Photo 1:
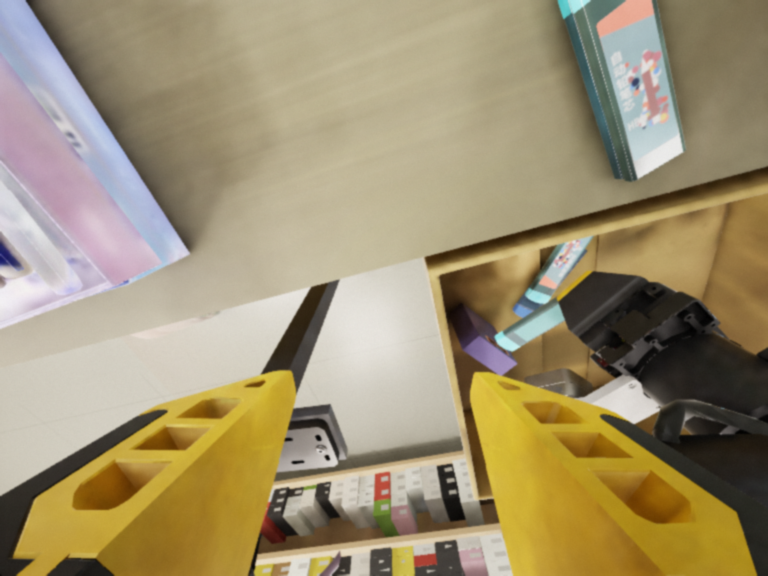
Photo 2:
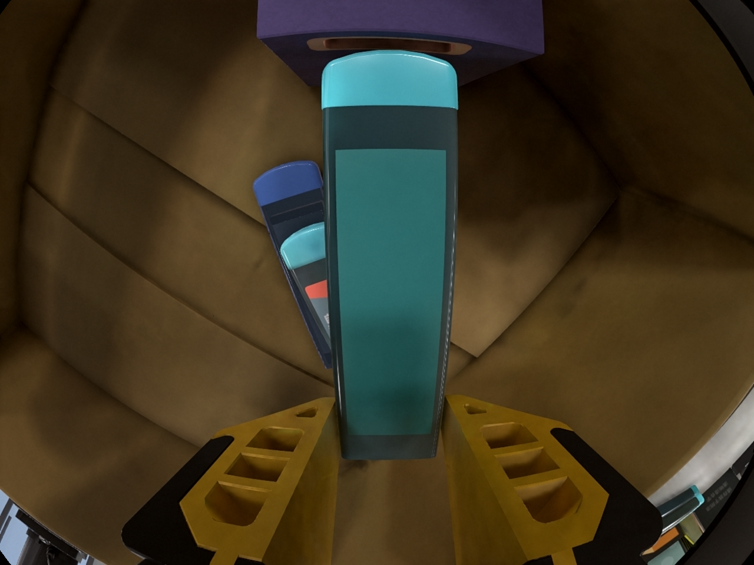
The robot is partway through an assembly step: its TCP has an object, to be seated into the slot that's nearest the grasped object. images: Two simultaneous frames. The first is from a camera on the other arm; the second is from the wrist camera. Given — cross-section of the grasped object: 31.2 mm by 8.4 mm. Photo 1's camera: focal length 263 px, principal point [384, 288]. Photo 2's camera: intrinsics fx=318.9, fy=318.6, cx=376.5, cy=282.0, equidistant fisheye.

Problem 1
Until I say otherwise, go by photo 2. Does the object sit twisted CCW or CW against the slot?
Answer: It sits twisted 4° CCW.

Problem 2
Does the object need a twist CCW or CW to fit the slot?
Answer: It needs a 4° twist CW.
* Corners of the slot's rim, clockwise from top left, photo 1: [487, 336], [504, 349], [508, 354], [489, 341]
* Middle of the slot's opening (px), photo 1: [497, 345]
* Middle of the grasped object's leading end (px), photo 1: [501, 345]
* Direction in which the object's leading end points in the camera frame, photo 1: [-0.60, 0.61, 0.51]
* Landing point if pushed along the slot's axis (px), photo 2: [389, 41]
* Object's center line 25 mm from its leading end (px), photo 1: [519, 334]
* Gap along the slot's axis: 4 mm
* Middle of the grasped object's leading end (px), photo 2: [389, 54]
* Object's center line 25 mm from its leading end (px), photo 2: [390, 151]
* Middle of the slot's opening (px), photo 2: [389, 43]

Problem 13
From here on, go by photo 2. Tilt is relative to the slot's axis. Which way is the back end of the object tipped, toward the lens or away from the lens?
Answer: Toward the lens
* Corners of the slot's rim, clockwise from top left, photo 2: [322, 39], [458, 44], [448, 53], [325, 49]

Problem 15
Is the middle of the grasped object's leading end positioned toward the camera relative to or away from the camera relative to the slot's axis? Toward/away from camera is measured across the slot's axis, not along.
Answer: Toward
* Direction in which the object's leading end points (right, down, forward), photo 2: [-0.01, -0.96, -0.27]
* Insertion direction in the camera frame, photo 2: [0.00, -0.90, -0.44]
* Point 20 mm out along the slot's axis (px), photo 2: [389, 118]
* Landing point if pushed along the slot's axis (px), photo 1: [498, 347]
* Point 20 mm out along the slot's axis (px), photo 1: [510, 334]
